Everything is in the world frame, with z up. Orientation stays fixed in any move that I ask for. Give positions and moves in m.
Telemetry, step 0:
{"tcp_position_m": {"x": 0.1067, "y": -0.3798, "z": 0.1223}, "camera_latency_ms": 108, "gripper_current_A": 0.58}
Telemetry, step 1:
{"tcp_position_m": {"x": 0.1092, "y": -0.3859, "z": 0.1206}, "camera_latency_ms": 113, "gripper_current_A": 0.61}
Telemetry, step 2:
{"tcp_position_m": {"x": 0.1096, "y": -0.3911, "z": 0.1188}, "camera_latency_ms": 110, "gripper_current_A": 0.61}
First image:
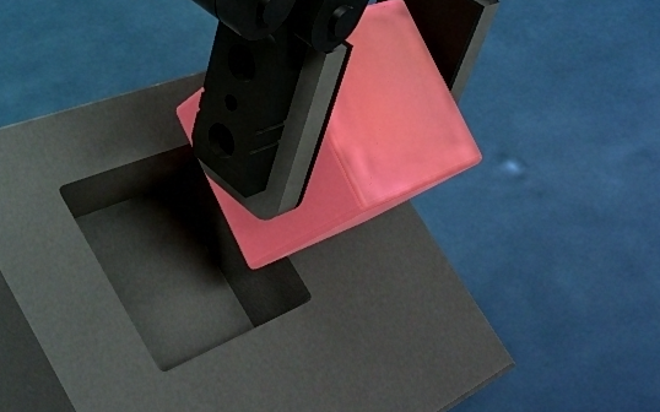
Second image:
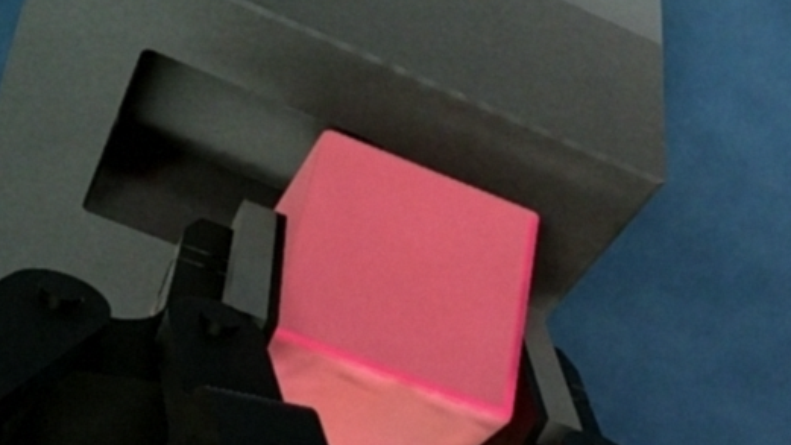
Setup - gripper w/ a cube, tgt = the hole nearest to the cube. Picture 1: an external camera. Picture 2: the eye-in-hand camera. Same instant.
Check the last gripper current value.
0.61 A
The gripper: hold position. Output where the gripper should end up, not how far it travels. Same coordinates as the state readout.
{"x": 0.1096, "y": -0.3911, "z": 0.1188}
